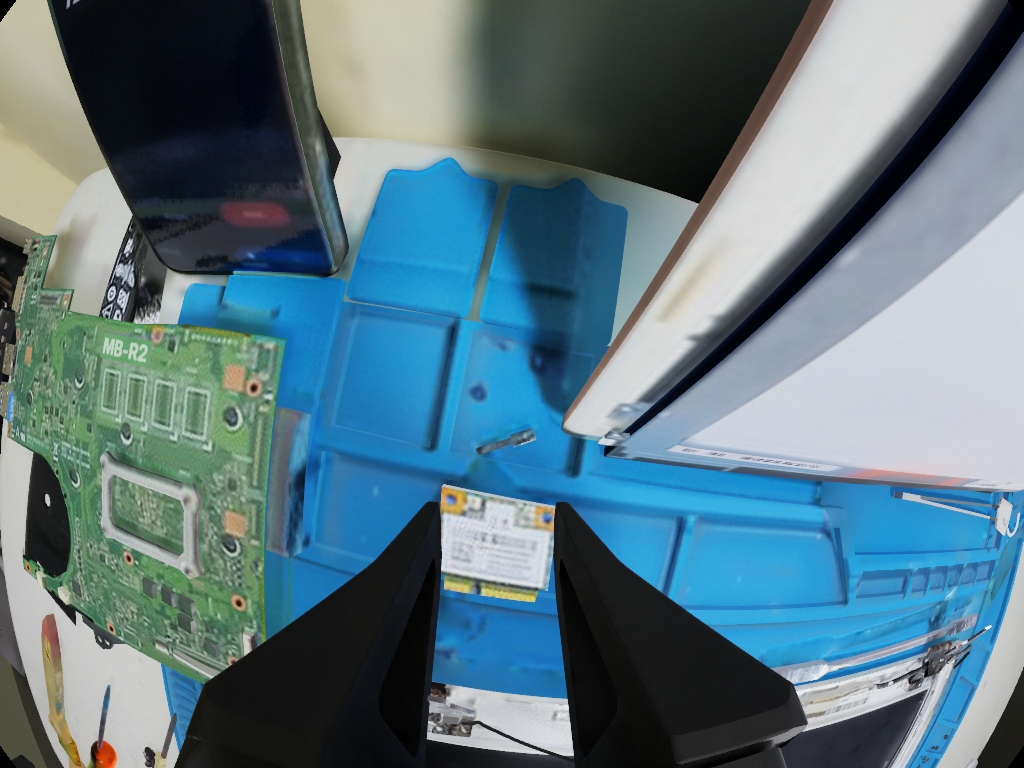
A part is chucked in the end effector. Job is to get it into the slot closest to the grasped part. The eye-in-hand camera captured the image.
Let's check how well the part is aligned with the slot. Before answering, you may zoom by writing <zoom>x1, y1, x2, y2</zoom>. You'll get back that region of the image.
<zoom>190, 178, 780, 768</zoom>
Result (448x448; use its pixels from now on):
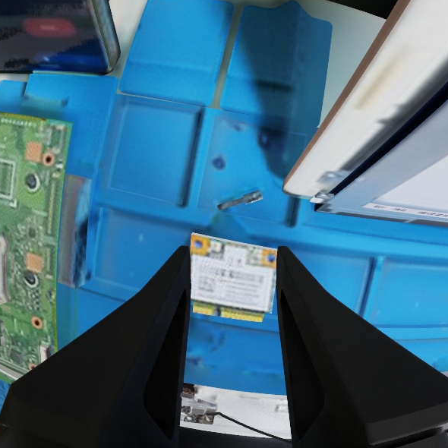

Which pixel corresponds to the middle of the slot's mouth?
(230, 275)

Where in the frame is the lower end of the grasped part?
(231, 278)

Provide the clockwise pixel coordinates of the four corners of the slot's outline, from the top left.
(100, 206), (375, 257), (357, 327), (91, 278)

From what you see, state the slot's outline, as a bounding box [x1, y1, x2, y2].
[91, 206, 375, 327]

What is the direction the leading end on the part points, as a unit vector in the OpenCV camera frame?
[-0.02, 0.04, 1.00]

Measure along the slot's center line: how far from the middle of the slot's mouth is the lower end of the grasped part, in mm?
5 mm

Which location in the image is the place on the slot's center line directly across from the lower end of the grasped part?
(230, 278)

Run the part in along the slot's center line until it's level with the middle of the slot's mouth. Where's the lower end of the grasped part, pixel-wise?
(231, 274)
